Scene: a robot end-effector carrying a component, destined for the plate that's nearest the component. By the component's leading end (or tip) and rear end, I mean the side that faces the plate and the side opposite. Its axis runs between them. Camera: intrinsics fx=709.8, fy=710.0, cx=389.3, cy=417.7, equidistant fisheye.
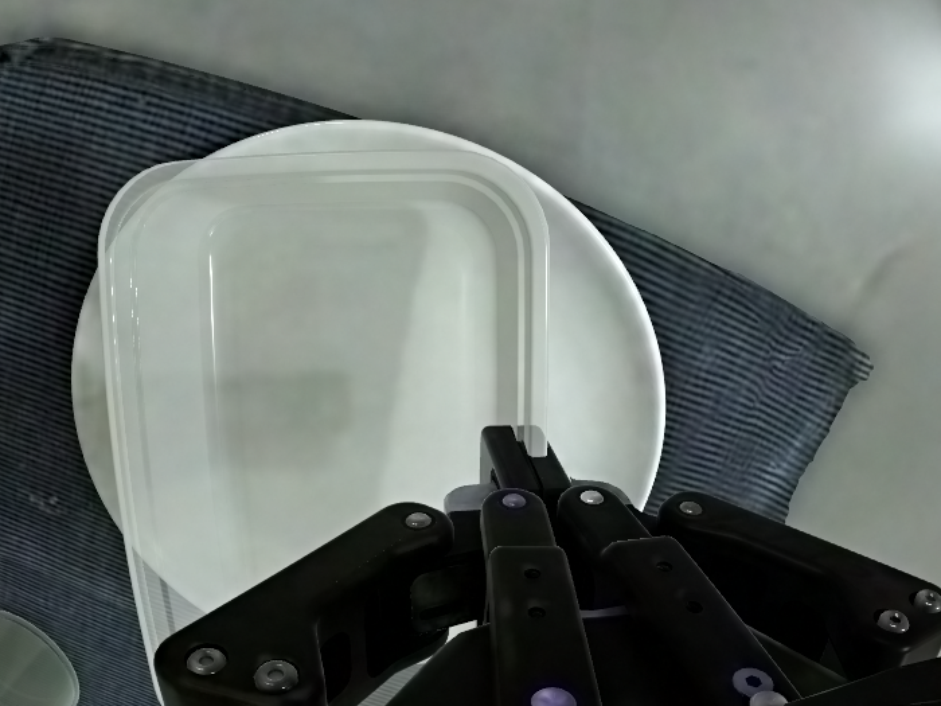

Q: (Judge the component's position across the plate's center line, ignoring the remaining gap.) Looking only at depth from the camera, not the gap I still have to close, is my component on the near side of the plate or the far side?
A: It's on the near side.

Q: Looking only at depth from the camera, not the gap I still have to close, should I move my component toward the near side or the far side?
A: Toward the far side.

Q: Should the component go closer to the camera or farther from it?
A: Farther

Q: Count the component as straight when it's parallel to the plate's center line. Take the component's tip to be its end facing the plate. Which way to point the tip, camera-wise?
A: Toward the camera.
